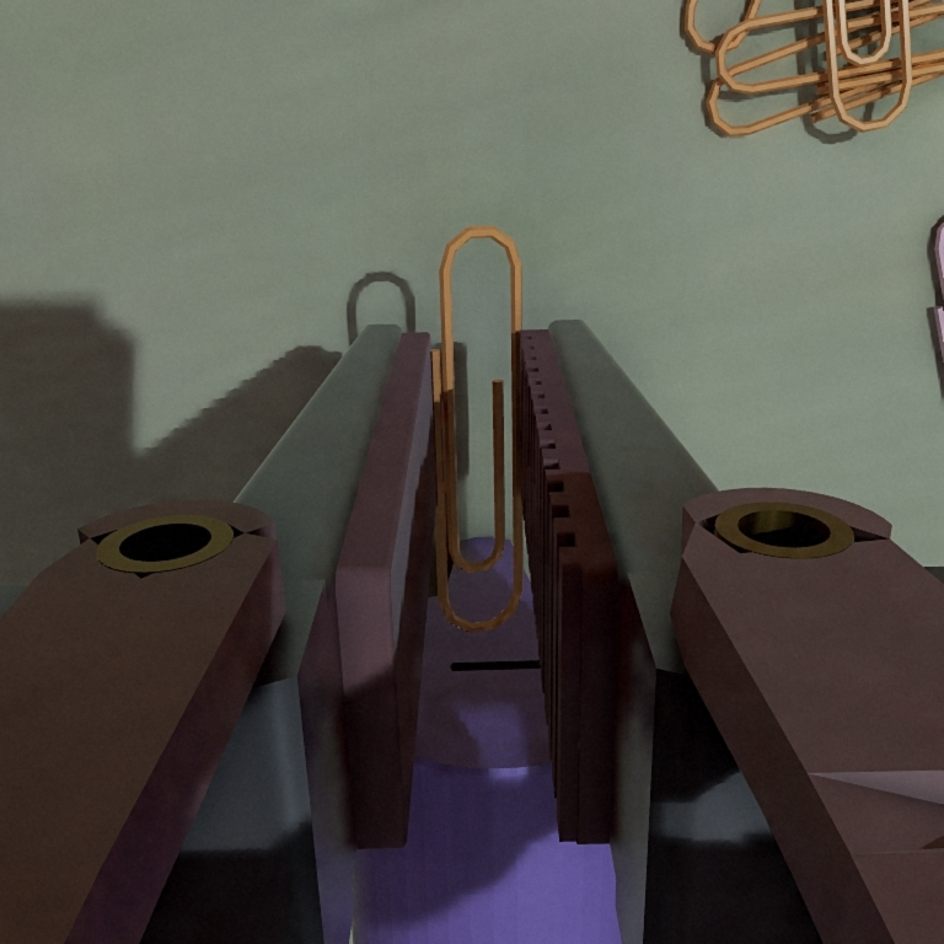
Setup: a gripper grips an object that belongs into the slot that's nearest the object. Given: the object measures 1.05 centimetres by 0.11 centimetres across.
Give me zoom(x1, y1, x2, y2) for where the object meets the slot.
zoom(320, 320, 700, 700)
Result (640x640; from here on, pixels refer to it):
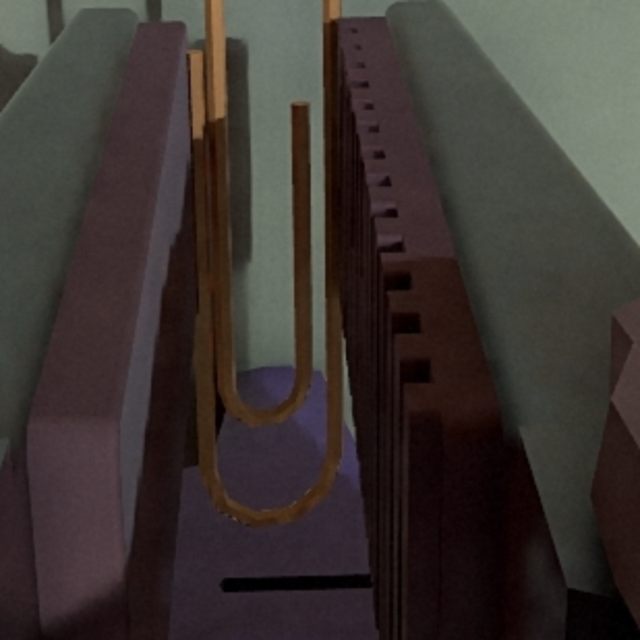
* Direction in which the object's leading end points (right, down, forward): [0.02, 0.93, 0.36]
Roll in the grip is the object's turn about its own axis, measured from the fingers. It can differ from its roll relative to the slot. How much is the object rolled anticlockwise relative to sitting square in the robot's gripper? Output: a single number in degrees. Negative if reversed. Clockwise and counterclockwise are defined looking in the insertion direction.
+15
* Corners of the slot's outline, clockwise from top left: [218, 578], [374, 573], [376, 588], [218, 592]
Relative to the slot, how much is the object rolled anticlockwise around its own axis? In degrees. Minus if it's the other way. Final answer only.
+14
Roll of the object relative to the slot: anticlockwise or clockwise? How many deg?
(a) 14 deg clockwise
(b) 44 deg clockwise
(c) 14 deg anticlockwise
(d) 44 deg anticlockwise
c
